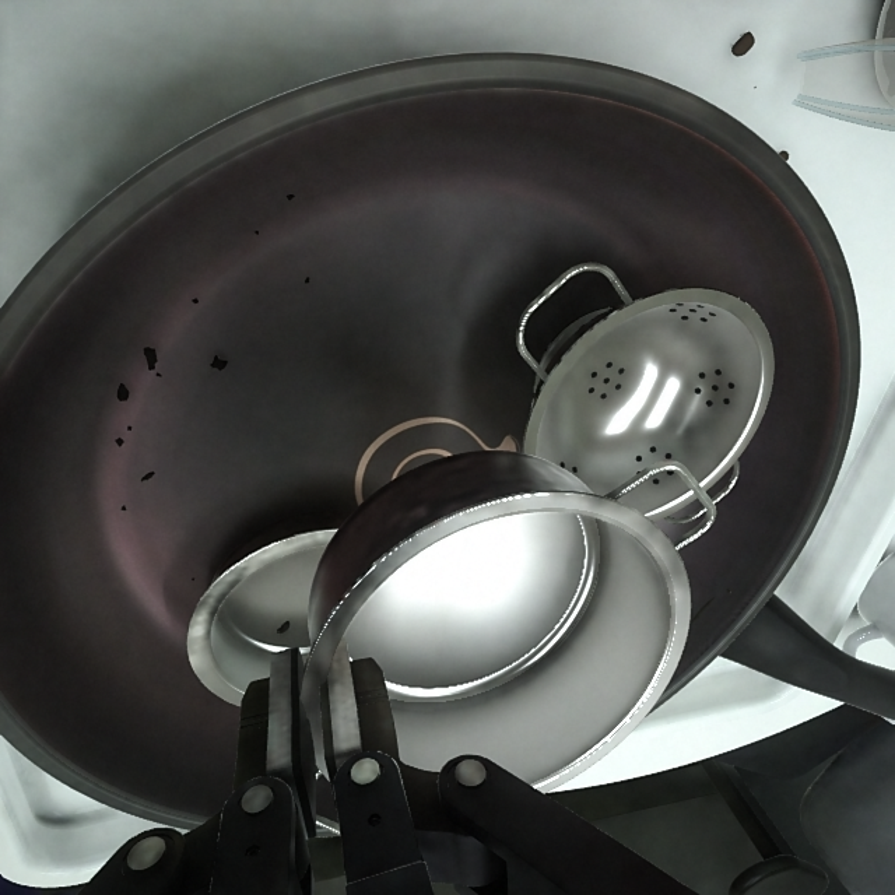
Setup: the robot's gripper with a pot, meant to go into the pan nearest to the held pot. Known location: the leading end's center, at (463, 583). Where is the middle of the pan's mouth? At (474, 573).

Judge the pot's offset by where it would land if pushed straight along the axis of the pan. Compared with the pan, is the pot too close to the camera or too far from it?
Too close
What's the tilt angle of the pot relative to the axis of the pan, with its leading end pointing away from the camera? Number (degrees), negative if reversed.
7
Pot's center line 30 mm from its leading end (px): (500, 655)
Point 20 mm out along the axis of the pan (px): (495, 615)
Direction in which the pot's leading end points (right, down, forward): [-0.29, -0.42, 0.86]
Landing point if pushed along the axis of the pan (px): (436, 526)
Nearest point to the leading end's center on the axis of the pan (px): (502, 630)
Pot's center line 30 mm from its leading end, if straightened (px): (501, 666)
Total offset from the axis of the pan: 28 mm
